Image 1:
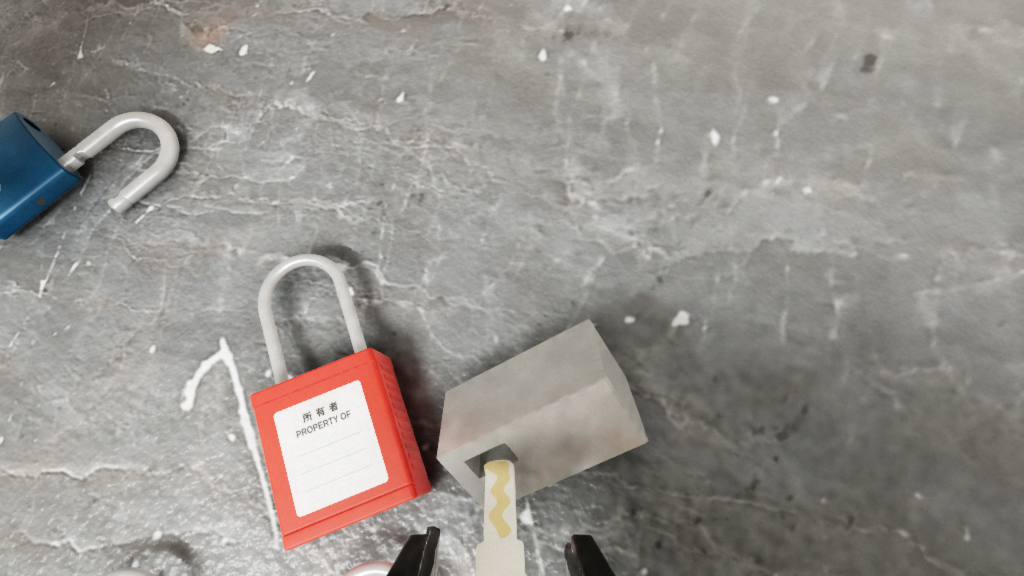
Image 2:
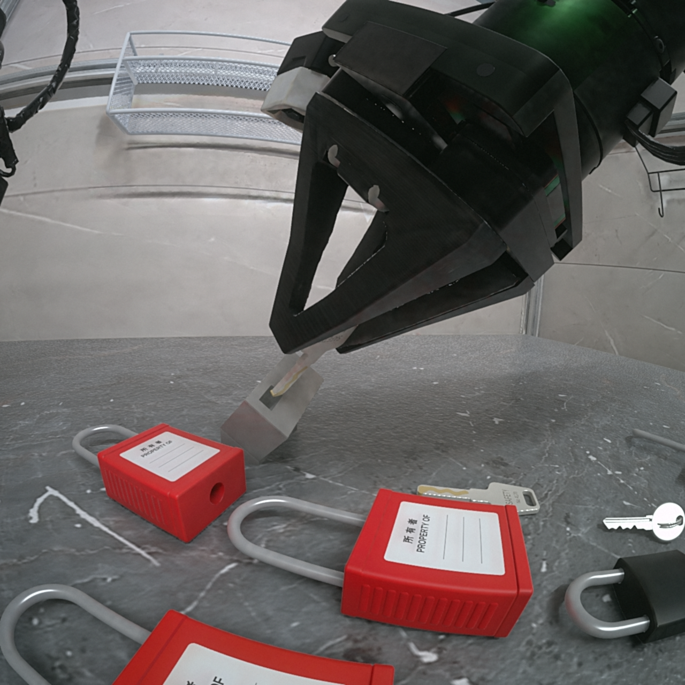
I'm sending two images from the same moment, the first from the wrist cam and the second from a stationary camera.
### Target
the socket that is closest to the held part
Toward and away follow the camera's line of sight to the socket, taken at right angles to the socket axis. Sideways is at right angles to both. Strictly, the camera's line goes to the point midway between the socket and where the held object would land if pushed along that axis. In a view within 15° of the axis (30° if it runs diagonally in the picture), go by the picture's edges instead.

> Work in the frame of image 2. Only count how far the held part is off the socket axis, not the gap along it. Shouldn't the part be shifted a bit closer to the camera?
Yes
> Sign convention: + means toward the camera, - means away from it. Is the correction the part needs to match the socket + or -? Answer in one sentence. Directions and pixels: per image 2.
The correction is +.
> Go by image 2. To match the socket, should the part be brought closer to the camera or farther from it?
Closer
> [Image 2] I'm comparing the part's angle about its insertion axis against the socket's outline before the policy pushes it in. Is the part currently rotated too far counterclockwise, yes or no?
No.
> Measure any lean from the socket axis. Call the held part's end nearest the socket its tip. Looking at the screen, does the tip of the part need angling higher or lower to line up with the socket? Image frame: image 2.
Higher
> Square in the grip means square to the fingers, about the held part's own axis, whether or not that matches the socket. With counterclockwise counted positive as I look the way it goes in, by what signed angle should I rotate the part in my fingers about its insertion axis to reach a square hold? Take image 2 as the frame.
-5.3°
